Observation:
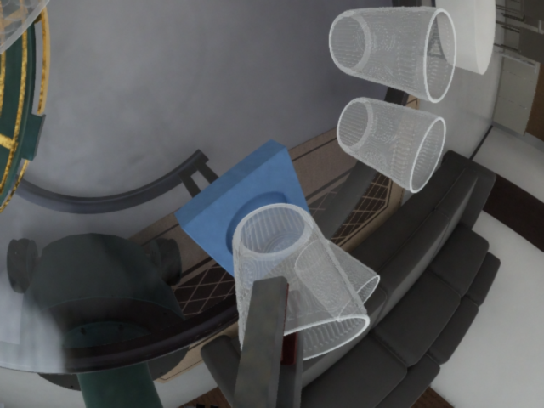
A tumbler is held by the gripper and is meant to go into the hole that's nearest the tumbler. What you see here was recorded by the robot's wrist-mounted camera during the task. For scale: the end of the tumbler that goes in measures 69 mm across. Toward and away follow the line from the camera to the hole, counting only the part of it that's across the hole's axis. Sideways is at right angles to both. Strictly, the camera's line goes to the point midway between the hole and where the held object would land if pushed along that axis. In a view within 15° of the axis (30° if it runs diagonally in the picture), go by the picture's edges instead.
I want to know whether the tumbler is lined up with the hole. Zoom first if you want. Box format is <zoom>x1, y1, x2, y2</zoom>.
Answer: <zoom>180, 98, 490, 408</zoom>
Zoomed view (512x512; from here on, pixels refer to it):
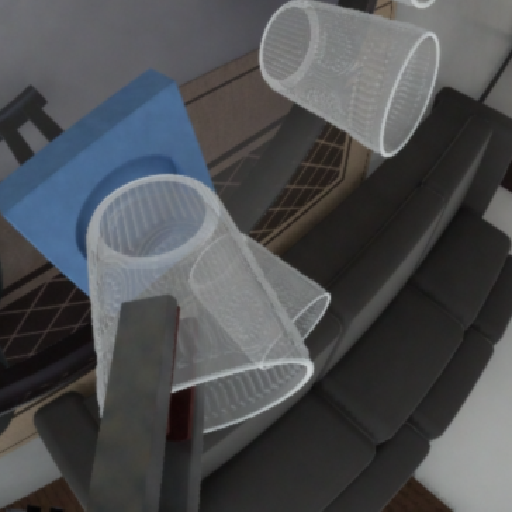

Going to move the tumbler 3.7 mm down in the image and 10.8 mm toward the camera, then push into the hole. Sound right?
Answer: No. That move goes the wrong way. Tilt the tumbler's rear end 21 degrees up in the image and 8 degrees away from the camera, pivoting on its leading end. Move the tumbler 3.7 mm down in the image and 10.8 mm away from the camera. Then guide it straight in.

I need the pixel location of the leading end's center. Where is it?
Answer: (153, 222)

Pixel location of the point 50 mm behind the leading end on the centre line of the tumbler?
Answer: (180, 307)

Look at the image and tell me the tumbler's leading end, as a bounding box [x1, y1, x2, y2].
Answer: [90, 172, 214, 262]

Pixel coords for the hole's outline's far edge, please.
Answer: (163, 241)

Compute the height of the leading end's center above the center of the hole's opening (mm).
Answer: 20.5 mm

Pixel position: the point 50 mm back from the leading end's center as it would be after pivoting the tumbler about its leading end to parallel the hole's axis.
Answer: (221, 286)

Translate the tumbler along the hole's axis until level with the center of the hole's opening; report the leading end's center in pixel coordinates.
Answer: (131, 200)
